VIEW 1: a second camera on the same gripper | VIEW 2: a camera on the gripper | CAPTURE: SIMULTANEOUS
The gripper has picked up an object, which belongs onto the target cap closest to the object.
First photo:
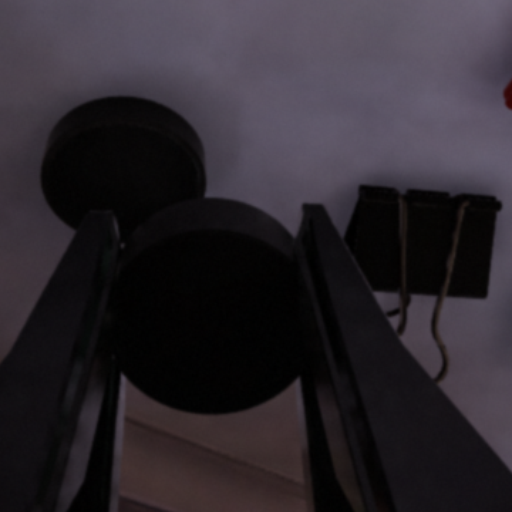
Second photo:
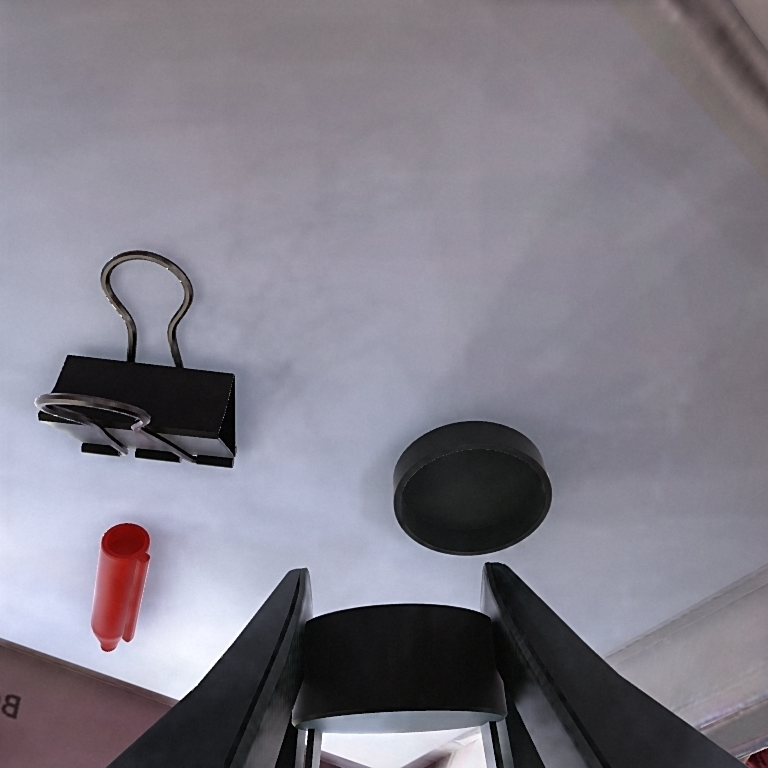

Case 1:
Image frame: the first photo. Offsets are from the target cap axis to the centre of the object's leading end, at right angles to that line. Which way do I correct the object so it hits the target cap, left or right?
left
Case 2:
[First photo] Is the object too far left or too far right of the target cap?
right
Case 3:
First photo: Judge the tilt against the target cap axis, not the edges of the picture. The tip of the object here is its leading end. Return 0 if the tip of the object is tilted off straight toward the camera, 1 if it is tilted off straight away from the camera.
1
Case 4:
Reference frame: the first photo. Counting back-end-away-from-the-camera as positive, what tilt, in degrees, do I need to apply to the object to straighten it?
20 degrees
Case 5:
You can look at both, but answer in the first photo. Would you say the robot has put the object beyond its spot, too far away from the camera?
No
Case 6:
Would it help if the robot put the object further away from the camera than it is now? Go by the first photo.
Yes
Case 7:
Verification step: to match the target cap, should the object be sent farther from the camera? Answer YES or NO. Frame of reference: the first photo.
YES
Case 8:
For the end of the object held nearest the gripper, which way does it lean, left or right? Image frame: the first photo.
left
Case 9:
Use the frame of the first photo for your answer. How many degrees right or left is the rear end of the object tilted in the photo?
3° left.
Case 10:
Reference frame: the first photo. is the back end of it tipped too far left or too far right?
left
